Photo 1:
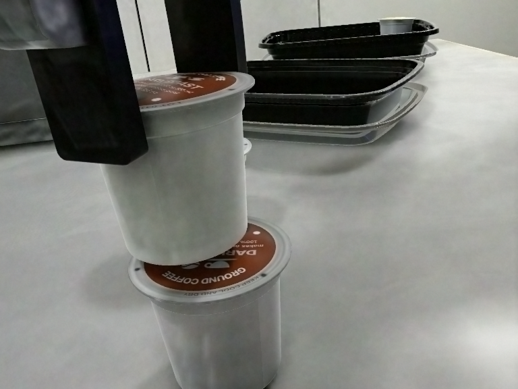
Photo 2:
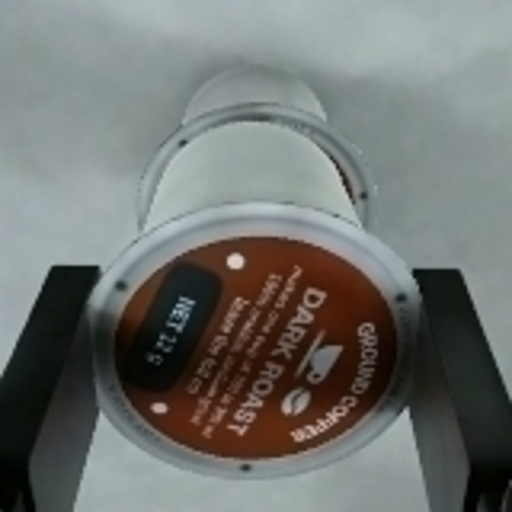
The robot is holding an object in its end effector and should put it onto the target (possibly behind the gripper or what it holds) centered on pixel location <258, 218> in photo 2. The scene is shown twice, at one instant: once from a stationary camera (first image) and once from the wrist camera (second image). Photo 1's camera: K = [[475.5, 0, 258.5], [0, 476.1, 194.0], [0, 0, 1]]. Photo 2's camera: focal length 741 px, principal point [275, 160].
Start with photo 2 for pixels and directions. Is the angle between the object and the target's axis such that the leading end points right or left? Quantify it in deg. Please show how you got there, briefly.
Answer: Leading end at [250, 205]
30 mm back along its center line: [254, 295]
If it were straight, that would be at [252, 296]
The difference has a component of 1.5 px right
At about 6.16 px/mm, that's 1.5 / 6.16 = 0.2 mm
Its rear end leans asin(0.2 / 30) = 0° that way
=> 0 degrees
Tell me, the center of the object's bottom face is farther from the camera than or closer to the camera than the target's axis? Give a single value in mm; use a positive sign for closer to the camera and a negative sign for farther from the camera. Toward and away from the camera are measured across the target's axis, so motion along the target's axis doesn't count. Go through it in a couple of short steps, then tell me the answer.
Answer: Photo 2: leading end at [250, 205], target at [258, 218]
Photo 1: leading end at [188, 234], target at [209, 248]
Let g be the gap along the axis, d the offset away from photo 2's camera, and s the offset to the right in photo 2
s ≈ -1.4 mm
In photo 2 it looks -2.6 mm out along the axis: 0.51 g + 0.86 d + 0.01 s = -2.6
In photo 1 it looks 5.5 mm out along the axis: 0.87 g - 0.27 d + 0.42 s = 5.5
Solving: g = 5.1 mm, d = -6.0 mm
=> 6.0
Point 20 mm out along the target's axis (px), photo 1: [200, 189]
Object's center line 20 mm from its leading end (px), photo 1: [177, 173]
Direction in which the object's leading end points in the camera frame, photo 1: [0.10, 0.91, 0.40]
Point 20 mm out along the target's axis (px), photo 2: [260, 273]
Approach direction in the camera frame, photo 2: [-0.04, -0.44, 0.90]
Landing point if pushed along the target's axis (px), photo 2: [250, 192]
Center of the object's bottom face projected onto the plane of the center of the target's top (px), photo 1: [190, 248]
